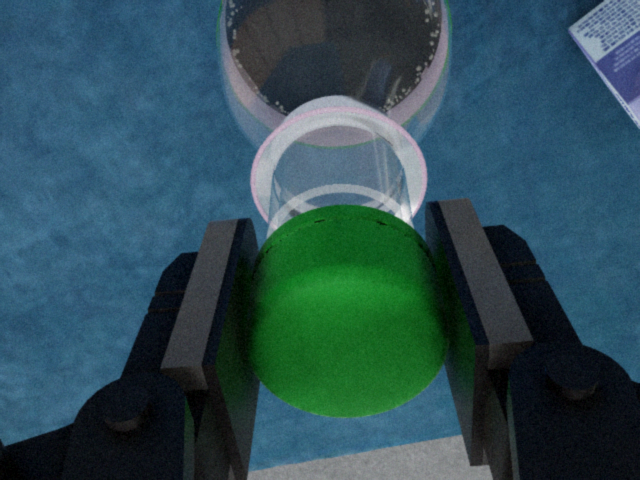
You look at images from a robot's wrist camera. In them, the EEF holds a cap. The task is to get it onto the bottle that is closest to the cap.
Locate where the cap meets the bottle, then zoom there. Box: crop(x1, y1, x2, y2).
crop(200, 90, 560, 450)
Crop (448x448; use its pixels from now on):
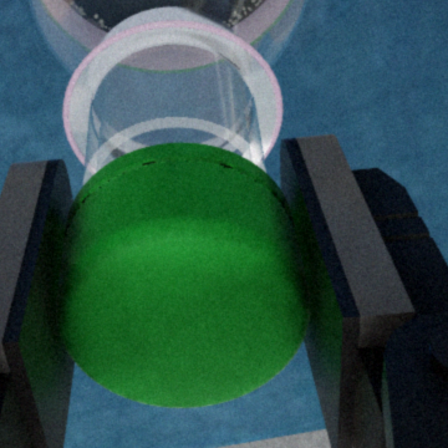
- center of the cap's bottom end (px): (179, 240)
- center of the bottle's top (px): (174, 192)
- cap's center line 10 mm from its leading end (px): (181, 289)
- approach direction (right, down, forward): [0.00, -0.65, 0.76]
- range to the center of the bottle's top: 10.0 cm
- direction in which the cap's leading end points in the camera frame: [0.01, -0.55, 0.83]
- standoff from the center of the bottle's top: 4.1 mm
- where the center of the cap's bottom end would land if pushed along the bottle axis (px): (178, 219)

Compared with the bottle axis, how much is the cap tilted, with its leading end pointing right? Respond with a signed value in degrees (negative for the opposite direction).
-0.3

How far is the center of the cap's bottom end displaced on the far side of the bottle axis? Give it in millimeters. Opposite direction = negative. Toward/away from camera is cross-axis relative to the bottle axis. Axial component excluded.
4.9

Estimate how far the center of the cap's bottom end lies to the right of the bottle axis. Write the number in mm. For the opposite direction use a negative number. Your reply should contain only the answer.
0.4

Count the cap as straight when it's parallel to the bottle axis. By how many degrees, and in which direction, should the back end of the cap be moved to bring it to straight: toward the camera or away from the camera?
7.3°, away from the camera

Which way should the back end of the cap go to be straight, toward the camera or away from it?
Away from the camera, by 7.3°.
